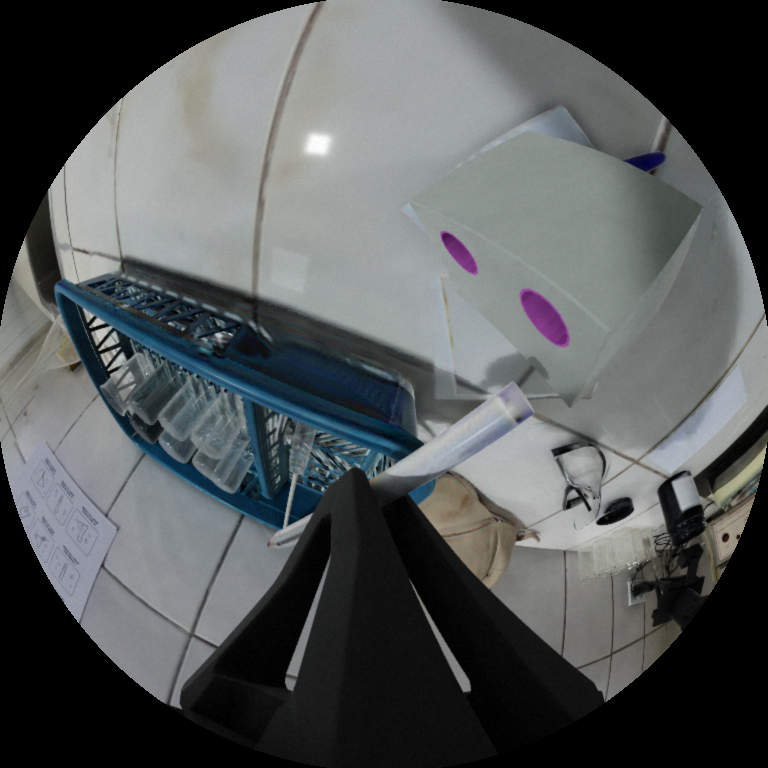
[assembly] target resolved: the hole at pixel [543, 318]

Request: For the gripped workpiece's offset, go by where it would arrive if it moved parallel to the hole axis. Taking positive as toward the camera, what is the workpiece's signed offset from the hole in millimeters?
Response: -4.8 mm
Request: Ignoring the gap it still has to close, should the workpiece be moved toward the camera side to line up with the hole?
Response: Yes
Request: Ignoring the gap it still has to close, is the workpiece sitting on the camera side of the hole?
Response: No
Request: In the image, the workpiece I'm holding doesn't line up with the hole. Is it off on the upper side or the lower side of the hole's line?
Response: lower
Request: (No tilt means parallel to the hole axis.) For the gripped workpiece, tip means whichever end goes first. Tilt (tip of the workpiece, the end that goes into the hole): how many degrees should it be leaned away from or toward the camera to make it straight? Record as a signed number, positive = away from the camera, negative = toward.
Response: 14.7°
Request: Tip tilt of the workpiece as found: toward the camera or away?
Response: As found, the tip is tilted 14.7° toward the camera.
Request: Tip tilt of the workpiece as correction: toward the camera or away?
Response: As correction, the tip should be tilted 14.7° away from the camera.
